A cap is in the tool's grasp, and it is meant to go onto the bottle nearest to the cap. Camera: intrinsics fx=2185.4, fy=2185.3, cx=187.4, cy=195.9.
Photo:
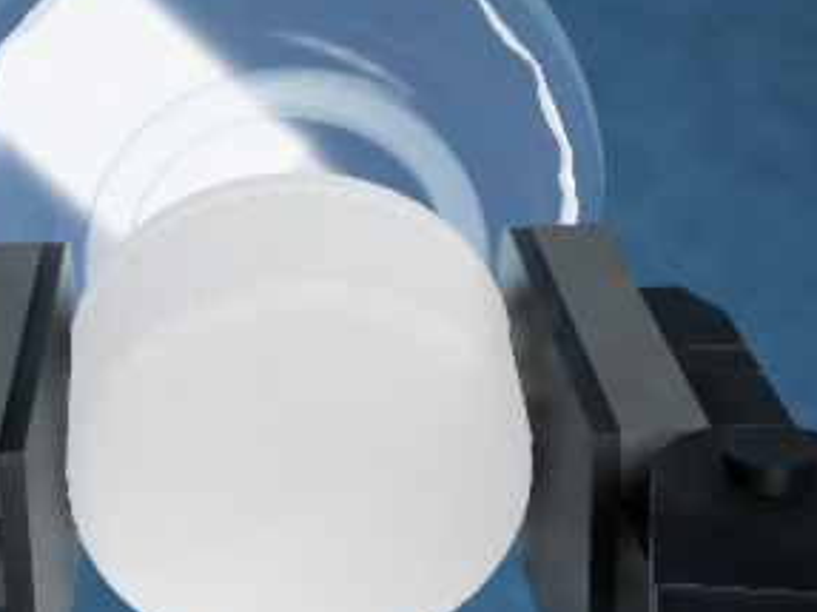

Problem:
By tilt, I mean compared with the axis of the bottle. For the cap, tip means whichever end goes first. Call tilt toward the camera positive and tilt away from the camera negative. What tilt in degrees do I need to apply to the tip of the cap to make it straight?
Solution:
-9°
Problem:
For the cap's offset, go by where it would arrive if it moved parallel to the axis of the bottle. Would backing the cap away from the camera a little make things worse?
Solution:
Yes
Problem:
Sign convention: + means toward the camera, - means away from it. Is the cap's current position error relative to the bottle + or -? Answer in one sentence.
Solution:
The error is -.
